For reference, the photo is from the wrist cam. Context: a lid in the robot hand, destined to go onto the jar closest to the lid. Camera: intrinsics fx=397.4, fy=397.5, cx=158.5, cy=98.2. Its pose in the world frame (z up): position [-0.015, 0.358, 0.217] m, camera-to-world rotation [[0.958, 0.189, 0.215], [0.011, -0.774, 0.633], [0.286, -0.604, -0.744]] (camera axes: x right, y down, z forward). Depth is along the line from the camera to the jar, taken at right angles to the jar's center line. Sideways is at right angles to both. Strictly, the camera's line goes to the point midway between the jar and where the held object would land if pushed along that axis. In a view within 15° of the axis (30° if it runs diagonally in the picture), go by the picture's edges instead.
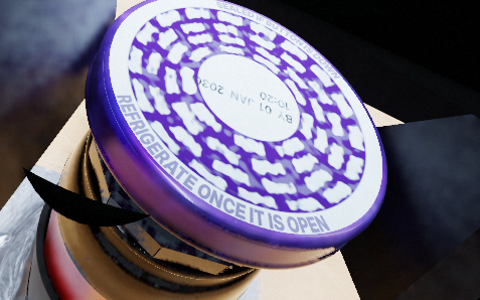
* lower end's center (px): [231, 117]
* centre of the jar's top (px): [207, 146]
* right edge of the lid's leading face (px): [360, 212]
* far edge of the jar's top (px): [251, 87]
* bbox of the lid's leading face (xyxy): [85, 19, 361, 269]
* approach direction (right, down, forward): [-0.29, 0.60, 0.74]
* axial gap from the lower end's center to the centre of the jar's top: 17.7 mm
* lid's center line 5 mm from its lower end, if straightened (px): [241, 104]
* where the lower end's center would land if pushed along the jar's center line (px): [202, 156]
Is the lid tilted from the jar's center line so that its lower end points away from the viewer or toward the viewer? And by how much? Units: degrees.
toward, 4 deg
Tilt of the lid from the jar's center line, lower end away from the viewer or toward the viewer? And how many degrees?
toward, 4 deg
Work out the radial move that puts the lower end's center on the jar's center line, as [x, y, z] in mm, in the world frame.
[1.5, 3.3, 0.0]
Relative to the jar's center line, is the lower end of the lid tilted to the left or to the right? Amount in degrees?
left, 1 deg
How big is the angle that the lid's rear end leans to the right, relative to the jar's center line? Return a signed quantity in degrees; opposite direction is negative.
1
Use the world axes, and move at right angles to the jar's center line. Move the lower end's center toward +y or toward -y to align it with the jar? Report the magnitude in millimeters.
+y, 3.3 mm
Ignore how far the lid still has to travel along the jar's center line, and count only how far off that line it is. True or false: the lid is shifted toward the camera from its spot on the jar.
True
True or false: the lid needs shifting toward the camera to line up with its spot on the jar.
False
